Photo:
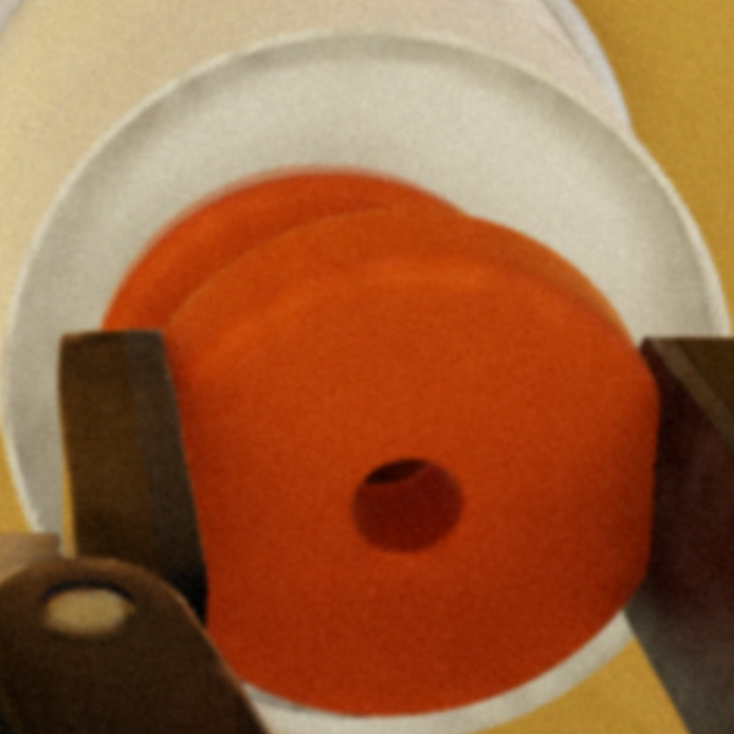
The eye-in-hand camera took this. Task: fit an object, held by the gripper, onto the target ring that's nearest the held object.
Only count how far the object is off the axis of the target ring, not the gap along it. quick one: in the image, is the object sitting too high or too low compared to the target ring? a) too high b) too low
a
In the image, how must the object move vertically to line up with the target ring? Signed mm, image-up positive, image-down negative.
-2 mm
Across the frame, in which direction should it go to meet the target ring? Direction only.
left
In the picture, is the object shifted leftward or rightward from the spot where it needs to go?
It's shifted rightward.
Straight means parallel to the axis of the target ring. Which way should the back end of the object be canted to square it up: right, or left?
It should be canted left.
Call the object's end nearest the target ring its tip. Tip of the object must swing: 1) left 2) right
2
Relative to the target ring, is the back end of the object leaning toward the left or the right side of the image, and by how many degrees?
Toward the right side, 5 degrees
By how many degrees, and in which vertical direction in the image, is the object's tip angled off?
19° up
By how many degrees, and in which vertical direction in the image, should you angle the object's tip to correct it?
19° down
